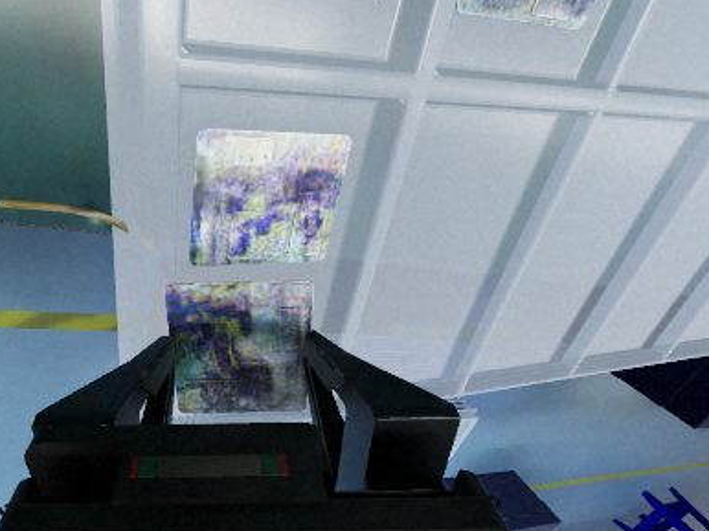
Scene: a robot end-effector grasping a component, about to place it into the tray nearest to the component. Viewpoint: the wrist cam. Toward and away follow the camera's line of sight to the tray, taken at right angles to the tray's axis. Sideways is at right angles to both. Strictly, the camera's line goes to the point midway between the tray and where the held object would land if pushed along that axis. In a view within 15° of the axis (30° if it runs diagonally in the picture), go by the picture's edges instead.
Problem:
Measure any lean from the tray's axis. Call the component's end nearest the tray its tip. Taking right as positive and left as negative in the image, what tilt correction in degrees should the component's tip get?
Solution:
-13.0°
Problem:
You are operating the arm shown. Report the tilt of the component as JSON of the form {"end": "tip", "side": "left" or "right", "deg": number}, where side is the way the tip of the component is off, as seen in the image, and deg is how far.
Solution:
{"end": "tip", "side": "right", "deg": 13.0}
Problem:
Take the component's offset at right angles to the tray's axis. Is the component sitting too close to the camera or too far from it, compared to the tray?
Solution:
Too far
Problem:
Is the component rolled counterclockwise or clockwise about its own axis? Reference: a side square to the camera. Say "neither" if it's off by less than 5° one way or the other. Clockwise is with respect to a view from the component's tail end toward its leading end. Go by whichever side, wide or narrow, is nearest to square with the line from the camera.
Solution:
neither
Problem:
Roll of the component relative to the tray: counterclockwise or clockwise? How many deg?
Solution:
Counterclockwise, 6.9°
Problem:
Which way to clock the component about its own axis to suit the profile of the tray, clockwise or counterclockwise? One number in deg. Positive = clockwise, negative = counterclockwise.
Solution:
6.9
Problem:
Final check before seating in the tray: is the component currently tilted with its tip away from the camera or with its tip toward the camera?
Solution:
It is tilted with its tip 11.1° away from the camera.
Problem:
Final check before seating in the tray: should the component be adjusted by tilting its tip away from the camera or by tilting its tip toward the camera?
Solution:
It should be adjusted by tilting its tip 11.1° toward the camera.
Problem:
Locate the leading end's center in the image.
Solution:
[240, 352]
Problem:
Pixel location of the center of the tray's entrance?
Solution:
[269, 298]
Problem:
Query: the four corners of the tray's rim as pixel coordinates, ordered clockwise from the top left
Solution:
[178, 81], [409, 97], [319, 417], [168, 442]
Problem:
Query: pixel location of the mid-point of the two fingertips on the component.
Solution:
[240, 349]
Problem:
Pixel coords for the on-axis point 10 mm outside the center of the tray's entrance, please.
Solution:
[277, 310]
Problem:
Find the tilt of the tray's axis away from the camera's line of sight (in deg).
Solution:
39.2°
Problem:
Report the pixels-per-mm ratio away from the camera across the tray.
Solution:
1.7
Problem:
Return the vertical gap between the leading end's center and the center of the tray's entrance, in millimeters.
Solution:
17.7 mm
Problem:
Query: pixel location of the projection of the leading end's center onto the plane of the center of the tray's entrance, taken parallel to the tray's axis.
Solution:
[228, 327]
